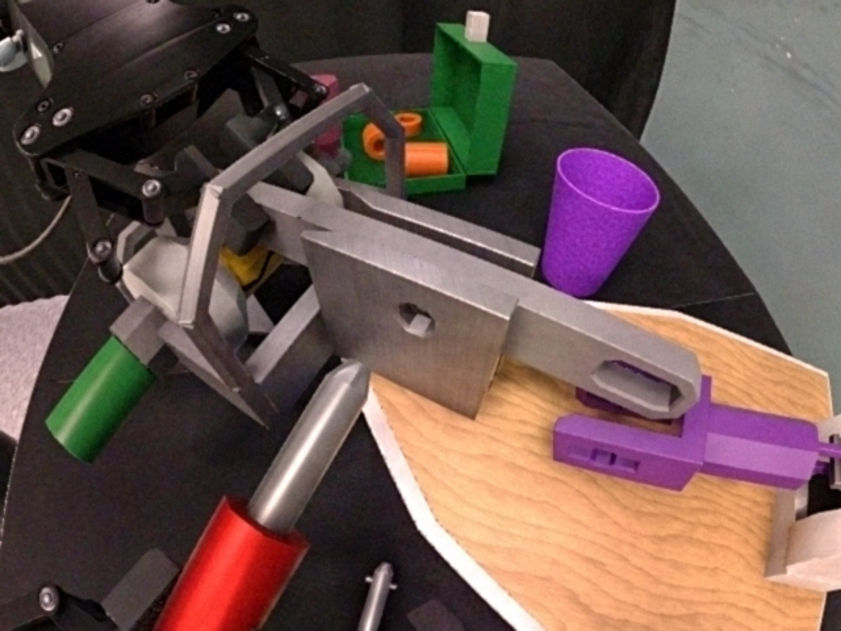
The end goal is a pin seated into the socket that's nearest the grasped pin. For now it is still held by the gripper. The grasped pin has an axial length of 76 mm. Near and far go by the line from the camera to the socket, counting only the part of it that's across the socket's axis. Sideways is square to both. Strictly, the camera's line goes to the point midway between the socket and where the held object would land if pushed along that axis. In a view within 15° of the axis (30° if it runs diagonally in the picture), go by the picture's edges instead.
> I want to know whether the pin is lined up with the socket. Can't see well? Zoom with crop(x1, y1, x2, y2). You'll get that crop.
crop(190, 190, 550, 550)
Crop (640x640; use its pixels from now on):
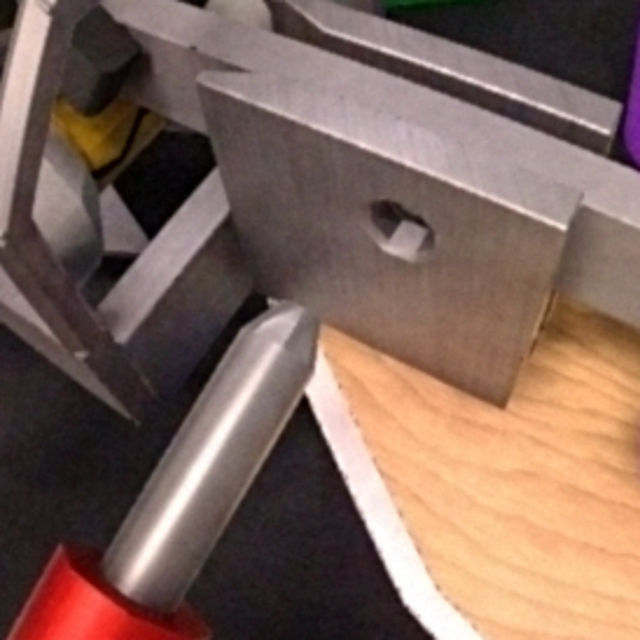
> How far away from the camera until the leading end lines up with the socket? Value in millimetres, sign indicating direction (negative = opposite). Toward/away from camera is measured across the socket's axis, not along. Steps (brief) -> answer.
Leading end at (303, 310), socket at (399, 231)
Gap along the axis ≈ 19.3 mm
Pushed straight in, it lands at (393, 181)
Its miss has a component of 37.6 px towards the camera
Scale that way ≈ 4.46 px/mm
Offset = 37.6 / 4.46 = 8.4 mm
=> +8.4
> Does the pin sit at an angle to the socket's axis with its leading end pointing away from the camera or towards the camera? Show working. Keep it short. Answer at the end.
If it were straight, the pin would be seen about 69° from end-on
It's seen about 78° from end-on
Its back end leans 78 - 69 = 9° away from the camera, so its leading end points towards the camera
=> Towards
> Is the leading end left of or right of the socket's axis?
Left
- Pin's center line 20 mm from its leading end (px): (201, 478)
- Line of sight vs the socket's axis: 59 degrees
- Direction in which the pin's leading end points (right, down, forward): [0.47, -0.80, 0.37]
